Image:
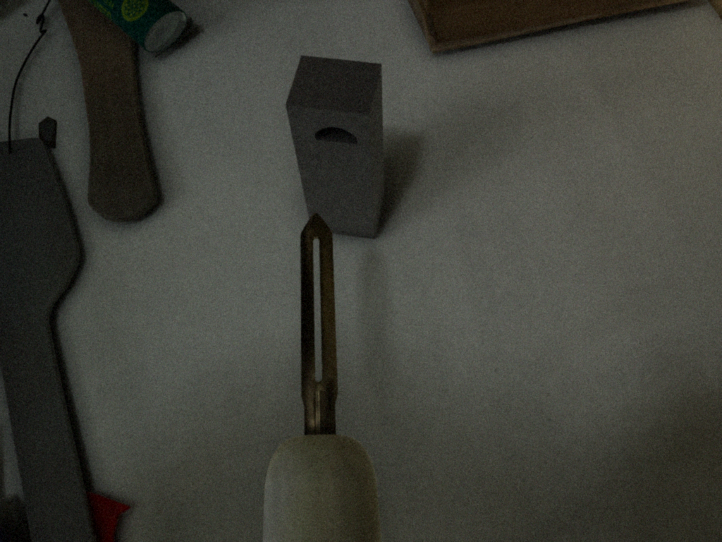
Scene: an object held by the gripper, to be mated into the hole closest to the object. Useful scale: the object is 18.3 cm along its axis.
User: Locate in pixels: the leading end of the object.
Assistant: [315, 213]

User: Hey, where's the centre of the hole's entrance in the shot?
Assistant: [335, 134]

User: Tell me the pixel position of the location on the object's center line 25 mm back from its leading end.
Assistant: [316, 285]

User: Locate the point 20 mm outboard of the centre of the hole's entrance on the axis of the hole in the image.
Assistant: [322, 183]

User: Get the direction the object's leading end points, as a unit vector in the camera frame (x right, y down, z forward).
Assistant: [-0.05, -0.89, 0.46]

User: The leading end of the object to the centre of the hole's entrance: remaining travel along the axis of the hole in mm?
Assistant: 31.3 mm

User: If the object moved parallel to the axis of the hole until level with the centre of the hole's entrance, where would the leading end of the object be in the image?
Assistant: [336, 135]

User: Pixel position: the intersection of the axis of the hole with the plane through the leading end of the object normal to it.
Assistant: [315, 212]

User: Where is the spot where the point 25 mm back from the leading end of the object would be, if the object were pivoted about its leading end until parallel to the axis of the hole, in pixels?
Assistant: [296, 283]

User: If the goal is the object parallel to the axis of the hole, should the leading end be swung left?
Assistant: No

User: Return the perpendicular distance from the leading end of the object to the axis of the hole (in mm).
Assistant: 0.3
